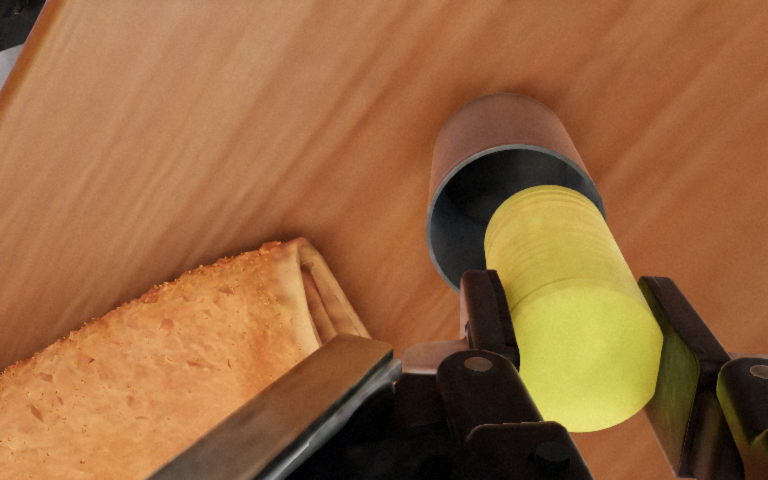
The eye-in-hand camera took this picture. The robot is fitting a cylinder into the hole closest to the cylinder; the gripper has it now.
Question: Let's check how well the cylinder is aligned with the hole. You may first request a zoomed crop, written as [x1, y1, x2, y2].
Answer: [370, 50, 720, 400]
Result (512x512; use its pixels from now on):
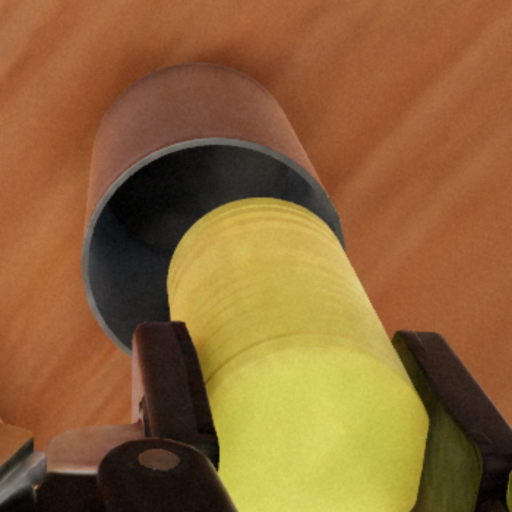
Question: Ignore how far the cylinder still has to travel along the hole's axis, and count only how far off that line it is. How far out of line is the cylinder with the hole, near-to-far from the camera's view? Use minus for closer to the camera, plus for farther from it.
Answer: +4.1 mm
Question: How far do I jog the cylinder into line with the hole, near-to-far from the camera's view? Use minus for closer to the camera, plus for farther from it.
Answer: -4.1 mm
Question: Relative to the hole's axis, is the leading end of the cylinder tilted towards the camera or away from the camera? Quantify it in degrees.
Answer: away, 0.6 degrees
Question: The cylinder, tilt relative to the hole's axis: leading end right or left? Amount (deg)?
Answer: left, 0.6 degrees
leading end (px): [256, 281]
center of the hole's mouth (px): [212, 265]
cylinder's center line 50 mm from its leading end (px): [299, 421]
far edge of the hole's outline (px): [238, 374]
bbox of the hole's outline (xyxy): [88, 145, 337, 376]
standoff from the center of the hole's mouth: 1.6 mm
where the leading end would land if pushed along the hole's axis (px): [255, 278]
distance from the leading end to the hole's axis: 7.7 mm
